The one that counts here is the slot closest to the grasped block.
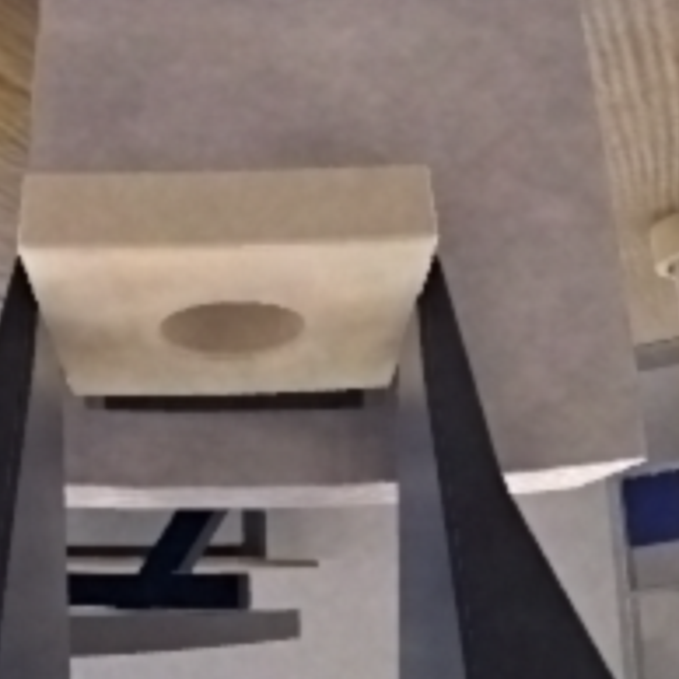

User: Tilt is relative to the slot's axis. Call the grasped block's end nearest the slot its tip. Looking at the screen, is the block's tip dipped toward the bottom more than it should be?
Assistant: Yes
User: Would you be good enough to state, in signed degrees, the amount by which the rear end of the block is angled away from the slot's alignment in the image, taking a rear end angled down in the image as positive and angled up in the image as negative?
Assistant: -9.2°
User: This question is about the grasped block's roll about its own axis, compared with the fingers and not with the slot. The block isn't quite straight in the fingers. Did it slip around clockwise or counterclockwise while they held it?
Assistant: It slipped around counterclockwise, 2.0 degrees.
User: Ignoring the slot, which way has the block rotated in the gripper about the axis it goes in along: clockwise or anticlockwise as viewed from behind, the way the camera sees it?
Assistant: anticlockwise
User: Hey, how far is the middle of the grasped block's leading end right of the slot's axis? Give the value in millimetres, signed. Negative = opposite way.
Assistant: -0.5
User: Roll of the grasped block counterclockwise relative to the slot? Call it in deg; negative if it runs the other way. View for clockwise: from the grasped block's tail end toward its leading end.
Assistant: 1.3
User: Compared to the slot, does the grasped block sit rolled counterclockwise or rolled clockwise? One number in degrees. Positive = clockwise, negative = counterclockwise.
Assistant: -1.3
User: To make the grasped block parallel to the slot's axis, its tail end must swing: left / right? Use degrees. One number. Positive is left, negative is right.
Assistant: 0.0
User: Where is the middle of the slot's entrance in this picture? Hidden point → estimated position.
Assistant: (234, 378)
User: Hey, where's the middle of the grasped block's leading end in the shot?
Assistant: (230, 364)
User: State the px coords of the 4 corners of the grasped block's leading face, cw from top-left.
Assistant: (73, 334), (384, 326), (391, 388), (71, 397)
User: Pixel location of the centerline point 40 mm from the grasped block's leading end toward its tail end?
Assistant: (231, 232)
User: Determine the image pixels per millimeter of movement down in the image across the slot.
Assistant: 6.6
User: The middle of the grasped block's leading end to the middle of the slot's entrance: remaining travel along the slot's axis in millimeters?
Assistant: Unclear from nearly end-on: about 11 to 29 mm. A look from the side would help.
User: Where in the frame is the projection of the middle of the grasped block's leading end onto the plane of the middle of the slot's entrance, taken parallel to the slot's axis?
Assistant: (230, 382)
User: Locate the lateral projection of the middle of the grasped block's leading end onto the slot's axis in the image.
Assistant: (234, 360)
